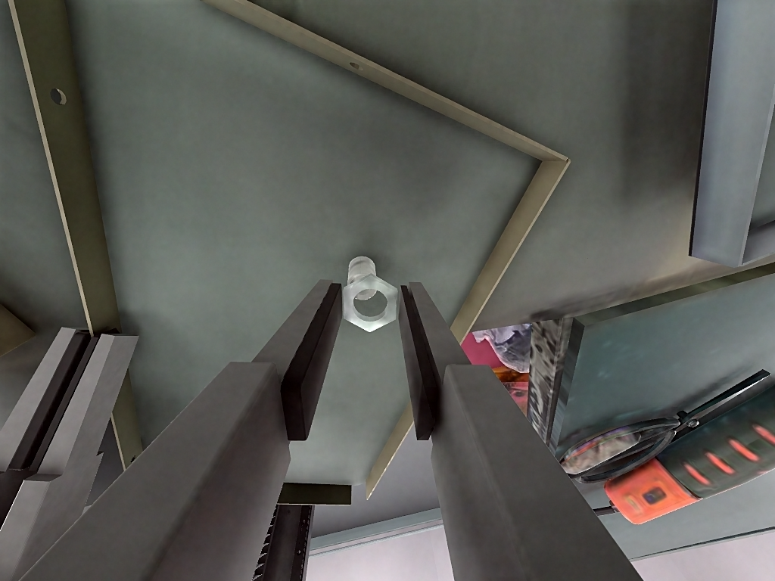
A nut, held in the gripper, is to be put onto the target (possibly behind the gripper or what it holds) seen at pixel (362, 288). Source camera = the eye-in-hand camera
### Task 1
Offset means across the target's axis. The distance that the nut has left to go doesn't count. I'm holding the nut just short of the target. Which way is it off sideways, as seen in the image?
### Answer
Right.
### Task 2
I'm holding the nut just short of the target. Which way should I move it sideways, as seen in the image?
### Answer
Left.
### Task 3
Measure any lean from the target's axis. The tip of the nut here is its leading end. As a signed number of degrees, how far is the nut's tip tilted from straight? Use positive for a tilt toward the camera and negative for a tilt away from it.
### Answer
-10°
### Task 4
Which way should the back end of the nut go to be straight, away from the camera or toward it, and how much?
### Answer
Away from the camera, 10 degrees.
